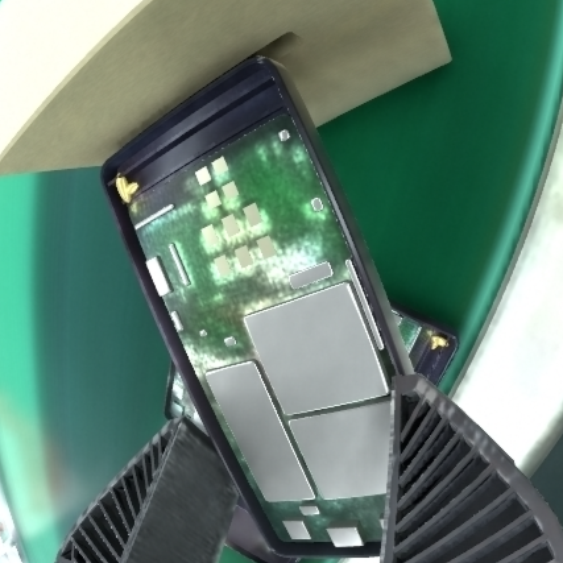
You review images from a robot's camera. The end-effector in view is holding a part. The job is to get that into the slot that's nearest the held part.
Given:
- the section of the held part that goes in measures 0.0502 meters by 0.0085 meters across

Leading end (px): (178,114)
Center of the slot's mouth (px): (204,96)
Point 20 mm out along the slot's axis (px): (238,177)
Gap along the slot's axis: 3.0 mm
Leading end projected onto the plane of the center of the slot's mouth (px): (173,102)
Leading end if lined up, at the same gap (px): (209,108)
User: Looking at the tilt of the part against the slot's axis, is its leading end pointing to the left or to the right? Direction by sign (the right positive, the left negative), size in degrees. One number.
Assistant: -0.6
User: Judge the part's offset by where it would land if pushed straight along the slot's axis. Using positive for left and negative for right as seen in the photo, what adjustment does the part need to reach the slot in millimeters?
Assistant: -6.8 mm
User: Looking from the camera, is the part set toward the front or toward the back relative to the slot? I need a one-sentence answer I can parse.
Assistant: It is set toward the front.
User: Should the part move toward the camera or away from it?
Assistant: away
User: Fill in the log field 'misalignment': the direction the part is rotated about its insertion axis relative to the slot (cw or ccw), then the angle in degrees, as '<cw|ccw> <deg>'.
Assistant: cw 2.4
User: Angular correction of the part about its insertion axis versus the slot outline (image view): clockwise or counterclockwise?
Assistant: counterclockwise
